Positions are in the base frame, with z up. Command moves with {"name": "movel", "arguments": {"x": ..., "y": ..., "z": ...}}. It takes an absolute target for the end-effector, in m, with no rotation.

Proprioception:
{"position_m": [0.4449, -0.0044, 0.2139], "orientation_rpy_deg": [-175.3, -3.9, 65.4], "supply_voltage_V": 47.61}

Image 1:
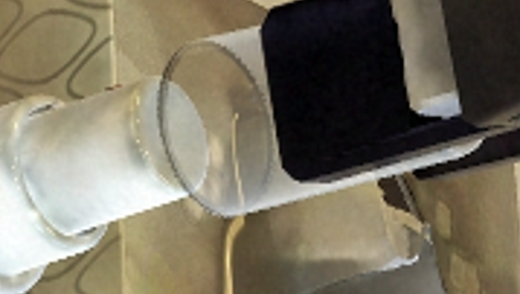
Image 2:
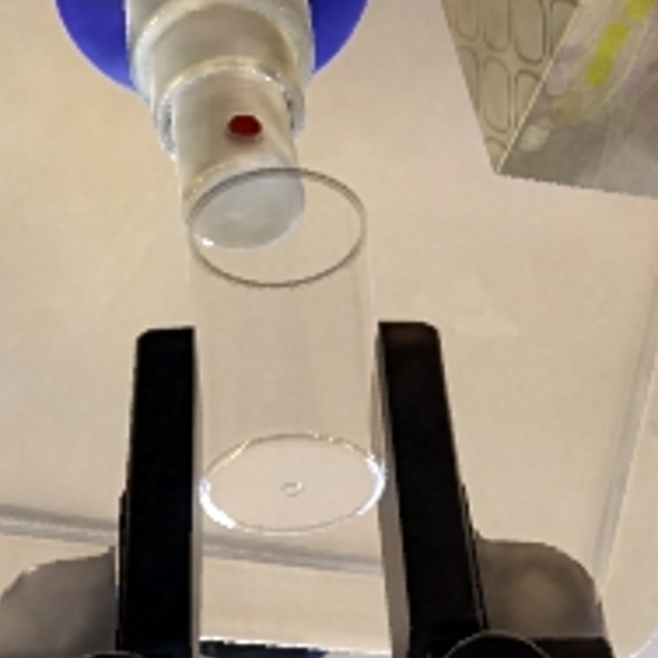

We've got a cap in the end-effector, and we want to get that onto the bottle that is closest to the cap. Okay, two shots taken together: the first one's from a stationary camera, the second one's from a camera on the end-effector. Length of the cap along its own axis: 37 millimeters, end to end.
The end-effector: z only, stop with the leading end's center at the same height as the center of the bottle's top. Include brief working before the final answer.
Now at [0.4449, -0.0044, 0.2139]
Move by [0.0000, 0.0000, -0.0039]
x: 0.4449 + 0.0000 = 0.4449
y: -0.0044 + 0.0000 = -0.0044
z: 0.2139 - 0.0039 = 0.2100
Answer: {"name": "movel", "arguments": {"x": 0.4449, "y": -0.0044, "z": 0.2100}}

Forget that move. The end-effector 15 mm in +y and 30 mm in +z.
{"name": "movel", "arguments": {"x": 0.4449, "y": 0.0106, "z": 0.2439}}

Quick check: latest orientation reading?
[-175.3, -3.9, 65.4]
